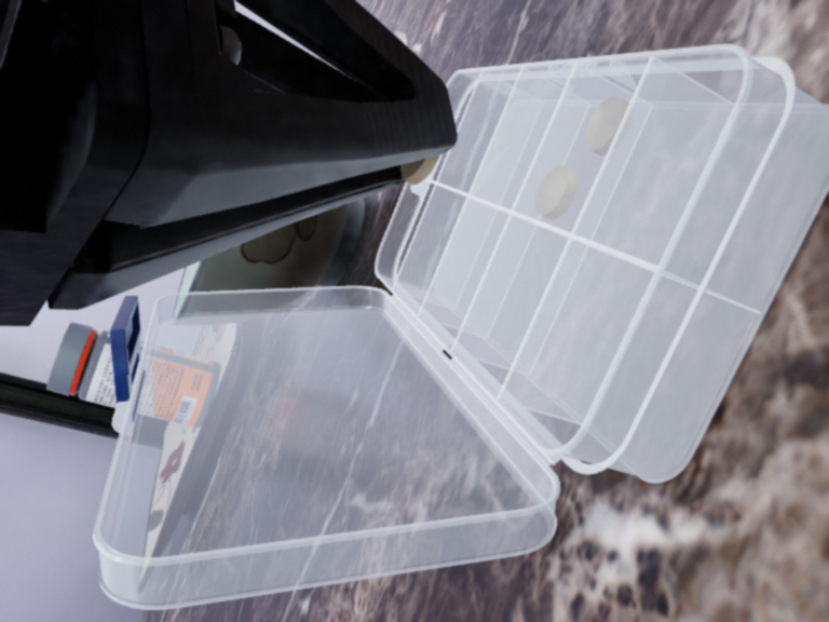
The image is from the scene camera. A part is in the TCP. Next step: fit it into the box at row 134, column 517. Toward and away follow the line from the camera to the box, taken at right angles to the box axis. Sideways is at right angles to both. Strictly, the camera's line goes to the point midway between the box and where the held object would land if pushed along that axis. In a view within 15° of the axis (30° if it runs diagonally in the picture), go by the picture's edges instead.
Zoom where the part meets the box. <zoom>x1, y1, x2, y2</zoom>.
<zoom>320, 50, 730, 460</zoom>
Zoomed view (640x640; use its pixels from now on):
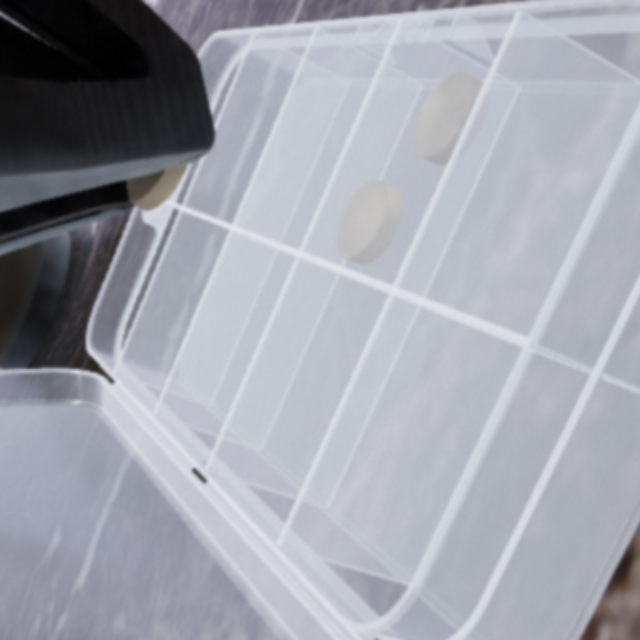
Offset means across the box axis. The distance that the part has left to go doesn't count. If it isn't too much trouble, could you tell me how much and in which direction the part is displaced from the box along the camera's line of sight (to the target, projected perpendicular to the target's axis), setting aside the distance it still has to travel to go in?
9.1 mm away from the camera
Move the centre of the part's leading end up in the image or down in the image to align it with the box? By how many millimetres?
13.0 mm up
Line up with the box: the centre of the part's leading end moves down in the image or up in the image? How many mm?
13.0 mm up
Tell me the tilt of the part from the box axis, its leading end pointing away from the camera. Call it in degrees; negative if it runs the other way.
+7
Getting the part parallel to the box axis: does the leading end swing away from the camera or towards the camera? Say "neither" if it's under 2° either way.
towards
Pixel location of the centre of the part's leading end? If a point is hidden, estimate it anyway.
(172, 177)
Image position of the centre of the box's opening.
(308, 132)
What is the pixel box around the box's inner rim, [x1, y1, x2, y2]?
[234, 21, 398, 250]
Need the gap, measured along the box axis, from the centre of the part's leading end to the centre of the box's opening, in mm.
12.2
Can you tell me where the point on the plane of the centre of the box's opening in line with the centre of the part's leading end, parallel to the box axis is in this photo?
(246, 209)
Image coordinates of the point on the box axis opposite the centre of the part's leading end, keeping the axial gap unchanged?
(230, 96)
